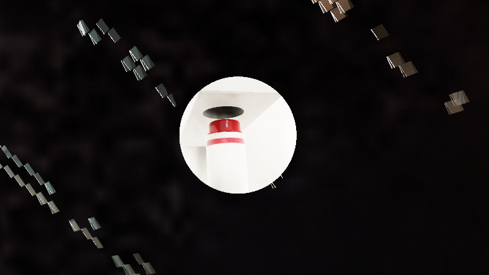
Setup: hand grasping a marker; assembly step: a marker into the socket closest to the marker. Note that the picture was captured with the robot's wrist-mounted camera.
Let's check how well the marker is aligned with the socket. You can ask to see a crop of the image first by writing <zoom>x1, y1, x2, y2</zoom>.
<zoom>140, 80, 270, 210</zoom>
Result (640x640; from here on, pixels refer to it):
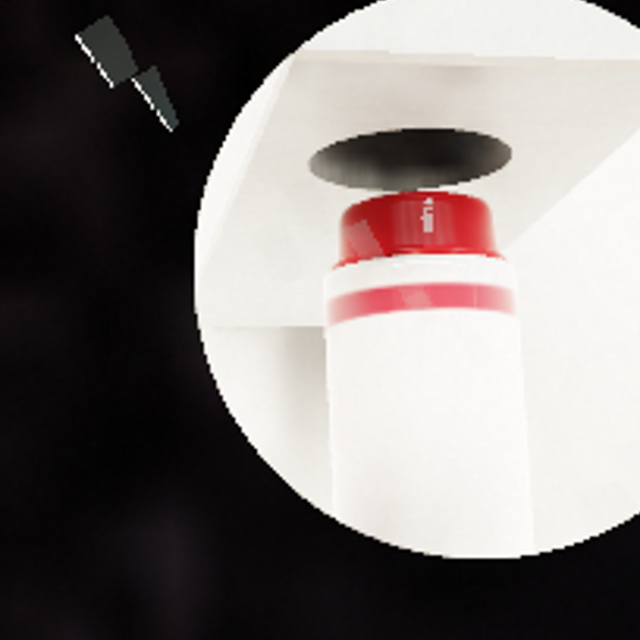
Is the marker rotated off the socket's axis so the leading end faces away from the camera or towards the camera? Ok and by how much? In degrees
1 degree towards
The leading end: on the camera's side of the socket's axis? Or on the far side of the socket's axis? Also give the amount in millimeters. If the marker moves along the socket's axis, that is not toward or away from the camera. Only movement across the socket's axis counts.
3.4 mm to the far side
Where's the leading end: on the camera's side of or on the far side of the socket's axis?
Far side
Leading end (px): (416, 207)
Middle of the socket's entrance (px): (410, 161)
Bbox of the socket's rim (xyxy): [308, 127, 512, 191]
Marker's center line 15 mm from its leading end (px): (427, 390)
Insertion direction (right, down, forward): [-0.08, -0.97, 0.22]
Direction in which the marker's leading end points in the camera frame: [-0.07, -0.98, 0.20]
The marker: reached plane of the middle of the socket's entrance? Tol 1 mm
No
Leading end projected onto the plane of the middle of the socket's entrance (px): (414, 174)
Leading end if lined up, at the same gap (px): (413, 195)
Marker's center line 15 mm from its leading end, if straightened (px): (428, 390)
